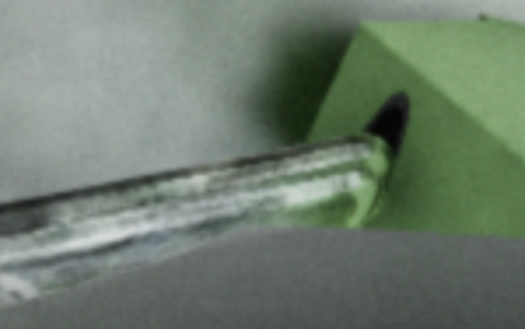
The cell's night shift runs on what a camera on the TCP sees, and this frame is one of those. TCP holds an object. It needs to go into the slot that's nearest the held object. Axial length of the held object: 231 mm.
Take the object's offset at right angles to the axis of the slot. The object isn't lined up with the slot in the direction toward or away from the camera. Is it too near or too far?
Too near
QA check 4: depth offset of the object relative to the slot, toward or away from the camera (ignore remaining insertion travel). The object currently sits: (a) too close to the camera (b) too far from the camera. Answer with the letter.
a
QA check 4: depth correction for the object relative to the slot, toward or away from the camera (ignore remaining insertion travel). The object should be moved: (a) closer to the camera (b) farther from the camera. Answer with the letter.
b
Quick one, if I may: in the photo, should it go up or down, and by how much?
Up, 4 mm
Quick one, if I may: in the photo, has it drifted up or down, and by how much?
Down, 4 mm
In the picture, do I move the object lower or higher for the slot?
Move it higher in the picture.
